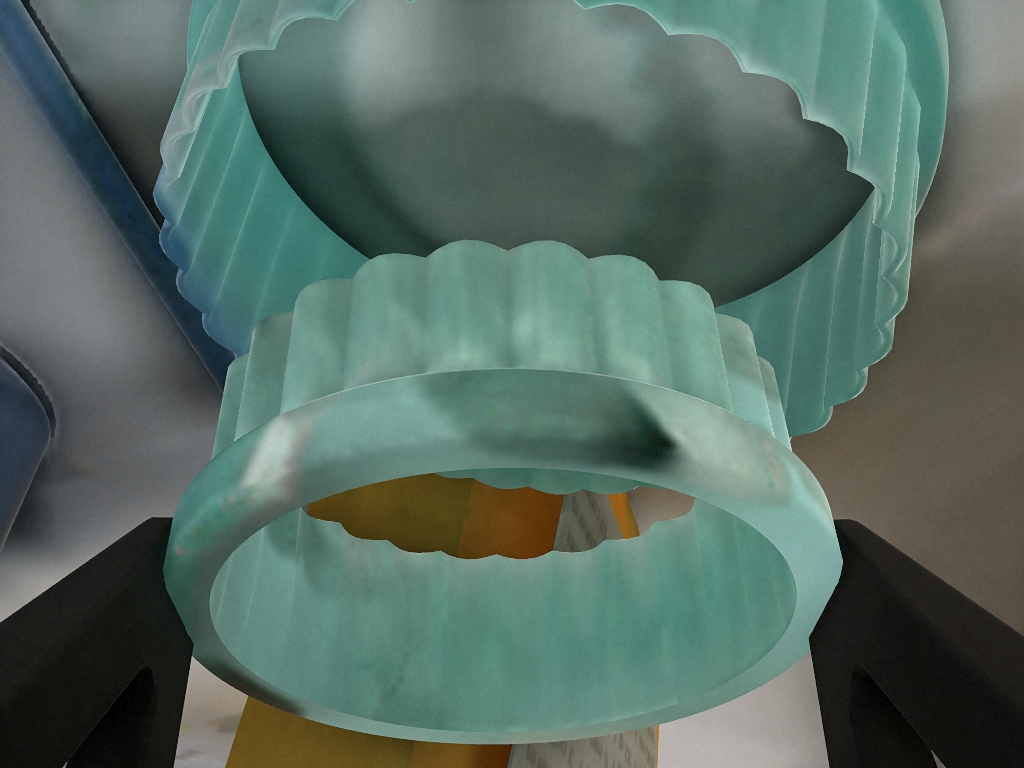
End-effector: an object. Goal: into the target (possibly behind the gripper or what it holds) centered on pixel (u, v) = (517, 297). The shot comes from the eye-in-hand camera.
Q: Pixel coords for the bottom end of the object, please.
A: [500, 429]
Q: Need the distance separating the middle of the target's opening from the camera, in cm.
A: 12.8 cm
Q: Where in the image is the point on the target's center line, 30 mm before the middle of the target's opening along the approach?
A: [465, 530]
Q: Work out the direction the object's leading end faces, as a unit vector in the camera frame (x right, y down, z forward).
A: [-0.02, -0.80, 0.60]
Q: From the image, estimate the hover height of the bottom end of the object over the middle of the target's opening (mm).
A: 9 mm
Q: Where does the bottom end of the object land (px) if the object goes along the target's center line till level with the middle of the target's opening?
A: [514, 367]
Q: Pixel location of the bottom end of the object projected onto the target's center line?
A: [502, 362]
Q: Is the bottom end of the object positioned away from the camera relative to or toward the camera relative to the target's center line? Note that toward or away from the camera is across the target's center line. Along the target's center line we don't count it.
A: away
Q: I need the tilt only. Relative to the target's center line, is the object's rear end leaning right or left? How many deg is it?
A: right, 11°
